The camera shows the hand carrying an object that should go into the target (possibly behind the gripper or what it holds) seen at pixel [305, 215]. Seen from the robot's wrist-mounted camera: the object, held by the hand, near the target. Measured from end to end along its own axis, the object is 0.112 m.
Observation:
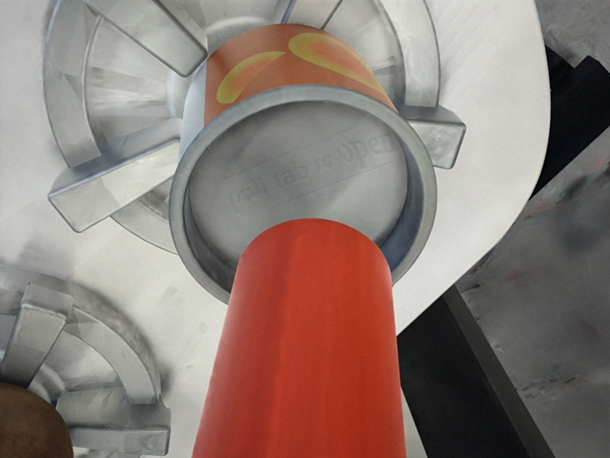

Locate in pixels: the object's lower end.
(313, 278)

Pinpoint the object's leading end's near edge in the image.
(297, 215)

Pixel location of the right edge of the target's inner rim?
(422, 185)

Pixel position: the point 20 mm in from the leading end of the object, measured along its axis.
(308, 341)

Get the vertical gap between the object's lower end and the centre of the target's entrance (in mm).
19

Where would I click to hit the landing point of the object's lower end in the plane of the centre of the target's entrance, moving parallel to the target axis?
(302, 232)

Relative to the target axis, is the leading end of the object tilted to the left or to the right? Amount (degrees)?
12° right

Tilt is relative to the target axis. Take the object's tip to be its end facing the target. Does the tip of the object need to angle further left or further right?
Further left

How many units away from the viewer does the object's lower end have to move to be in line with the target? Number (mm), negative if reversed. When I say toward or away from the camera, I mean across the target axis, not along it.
-5

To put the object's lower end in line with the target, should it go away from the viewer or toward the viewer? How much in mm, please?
5 mm toward
